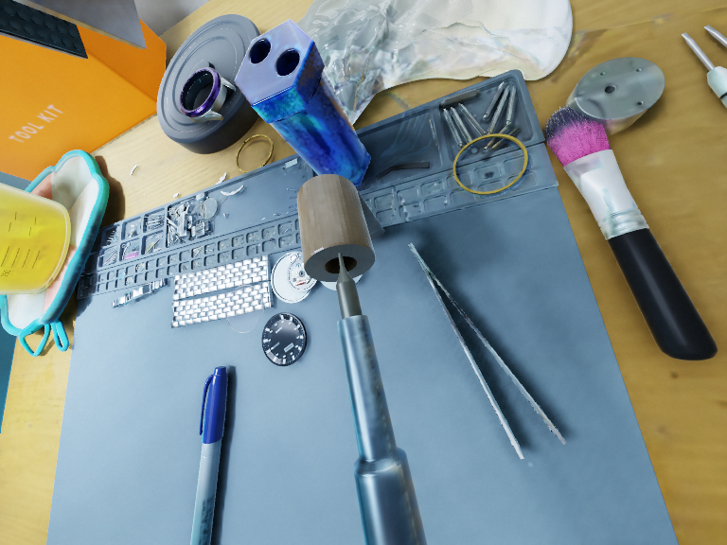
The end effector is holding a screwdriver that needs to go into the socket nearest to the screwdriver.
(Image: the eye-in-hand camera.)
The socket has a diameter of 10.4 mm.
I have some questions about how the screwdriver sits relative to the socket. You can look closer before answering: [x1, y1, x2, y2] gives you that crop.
[230, 160, 450, 380]
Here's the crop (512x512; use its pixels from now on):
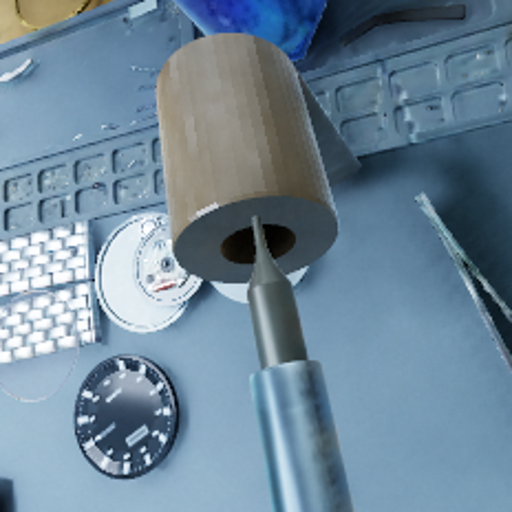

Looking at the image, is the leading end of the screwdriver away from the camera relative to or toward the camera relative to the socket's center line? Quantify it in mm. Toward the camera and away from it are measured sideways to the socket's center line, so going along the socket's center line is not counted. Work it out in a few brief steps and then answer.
Leading end at [255, 217], socket at [258, 245]
Gap along the axis ≈ 1.7 mm
Pushed straight in, it lands at [253, 205]
Its miss has a component of 39.8 px toward the camera
Scale that way ≈ 4.16 px/mm
Offset = 39.8 / 4.16 = 9.6 mm
=> 9.6 mm toward

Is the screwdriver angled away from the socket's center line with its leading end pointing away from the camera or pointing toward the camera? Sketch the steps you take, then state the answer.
If it were straight, the screwdriver would be seen about 57° from end-on
It's seen about 63° from end-on
Its tail end leans 63 - 57 = 6° away from the camera, so its leading end points toward the camera
=> toward
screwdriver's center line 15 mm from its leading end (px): [279, 339]
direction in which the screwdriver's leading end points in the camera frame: [-0.21, -0.91, 0.36]
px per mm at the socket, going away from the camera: 3.7
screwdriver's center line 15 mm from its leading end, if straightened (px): [278, 335]
